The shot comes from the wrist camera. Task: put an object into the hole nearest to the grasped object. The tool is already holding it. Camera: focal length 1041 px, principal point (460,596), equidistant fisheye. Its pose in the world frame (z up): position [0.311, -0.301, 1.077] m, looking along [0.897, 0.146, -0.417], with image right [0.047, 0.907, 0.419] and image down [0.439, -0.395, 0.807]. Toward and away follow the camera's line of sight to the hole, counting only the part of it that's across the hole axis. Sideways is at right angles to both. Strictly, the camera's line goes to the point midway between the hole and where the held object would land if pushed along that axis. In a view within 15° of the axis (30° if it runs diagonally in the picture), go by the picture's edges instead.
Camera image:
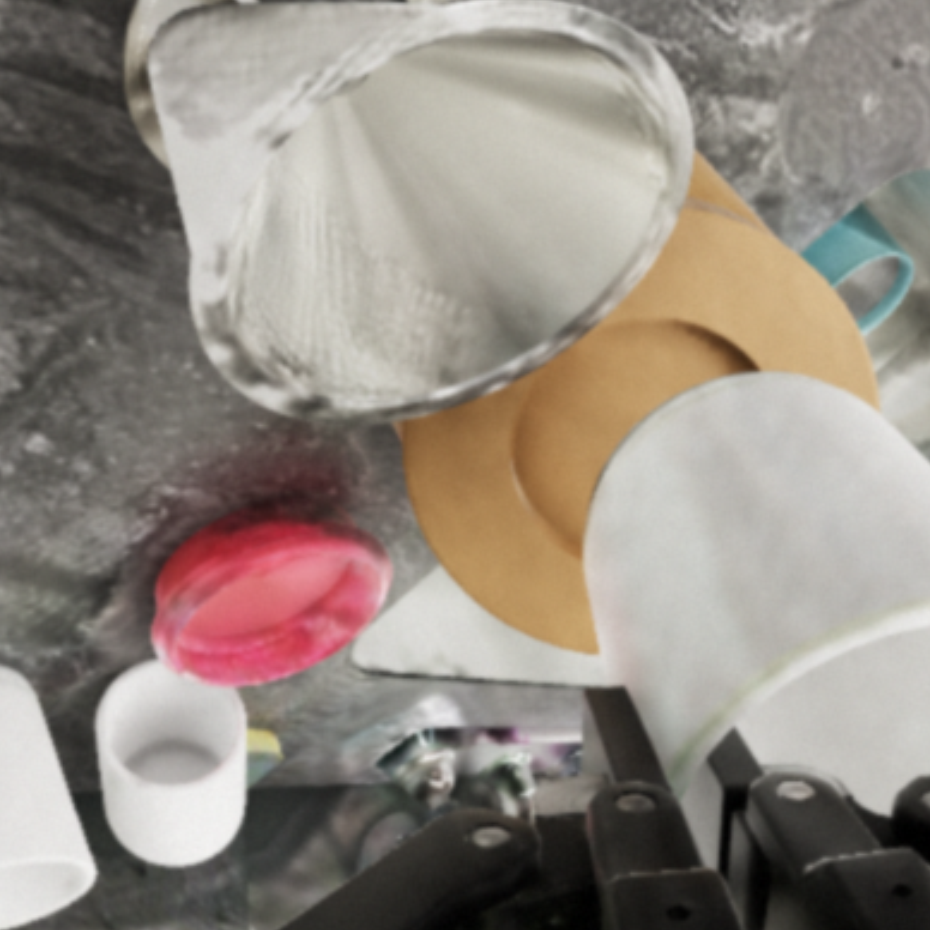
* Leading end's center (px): (746,520)
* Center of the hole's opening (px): (649,451)
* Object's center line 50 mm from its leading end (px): (817,660)
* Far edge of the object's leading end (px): (792,634)
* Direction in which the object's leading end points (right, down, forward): [-0.04, -0.57, 0.82]
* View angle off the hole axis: 24°
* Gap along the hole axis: 72.7 mm
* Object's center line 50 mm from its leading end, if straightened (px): (807,642)
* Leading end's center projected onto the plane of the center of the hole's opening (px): (686,408)
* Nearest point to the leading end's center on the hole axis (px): (696,573)

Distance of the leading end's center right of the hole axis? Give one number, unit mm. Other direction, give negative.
15.0

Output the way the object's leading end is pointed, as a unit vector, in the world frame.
[0.49, 0.31, -0.82]

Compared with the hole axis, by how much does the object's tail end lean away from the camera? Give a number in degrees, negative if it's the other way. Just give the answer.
6

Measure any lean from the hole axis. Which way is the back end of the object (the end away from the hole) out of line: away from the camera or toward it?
Away from the camera

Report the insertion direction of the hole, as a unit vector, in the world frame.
[0.56, 0.34, -0.76]

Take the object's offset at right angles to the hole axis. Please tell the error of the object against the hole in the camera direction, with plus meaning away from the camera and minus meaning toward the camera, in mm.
-7.4 mm

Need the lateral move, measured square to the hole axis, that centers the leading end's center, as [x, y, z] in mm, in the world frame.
[10.9, -12.4, 2.5]

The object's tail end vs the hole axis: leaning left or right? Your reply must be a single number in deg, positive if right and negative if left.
1

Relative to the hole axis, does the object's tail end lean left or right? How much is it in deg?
Right, 1°

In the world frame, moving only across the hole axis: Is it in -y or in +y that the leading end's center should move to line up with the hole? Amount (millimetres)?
-y, 12.4 mm
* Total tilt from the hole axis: 6°
